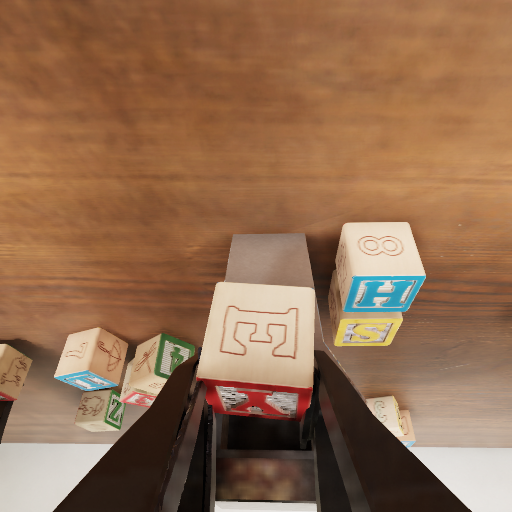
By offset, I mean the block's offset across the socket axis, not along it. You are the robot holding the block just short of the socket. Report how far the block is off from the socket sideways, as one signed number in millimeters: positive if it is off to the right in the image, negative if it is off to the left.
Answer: -1 mm
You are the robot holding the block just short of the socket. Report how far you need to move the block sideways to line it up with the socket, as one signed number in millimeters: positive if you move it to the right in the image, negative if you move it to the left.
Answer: +1 mm
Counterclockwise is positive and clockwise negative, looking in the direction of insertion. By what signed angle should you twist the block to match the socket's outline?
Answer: +5°
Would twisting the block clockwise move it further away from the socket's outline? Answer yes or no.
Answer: Yes
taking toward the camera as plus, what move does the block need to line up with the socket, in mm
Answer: +7 mm
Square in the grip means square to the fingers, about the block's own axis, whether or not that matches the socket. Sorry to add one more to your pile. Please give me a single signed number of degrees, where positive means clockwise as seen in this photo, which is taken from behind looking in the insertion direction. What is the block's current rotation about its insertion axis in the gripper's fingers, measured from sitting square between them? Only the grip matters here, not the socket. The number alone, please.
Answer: 5
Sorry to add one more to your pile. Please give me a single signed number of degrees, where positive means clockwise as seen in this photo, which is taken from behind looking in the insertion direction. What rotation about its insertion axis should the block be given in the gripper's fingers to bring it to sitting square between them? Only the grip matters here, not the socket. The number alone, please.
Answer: -5
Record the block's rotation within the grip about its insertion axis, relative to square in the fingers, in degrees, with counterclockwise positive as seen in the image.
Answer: -5°
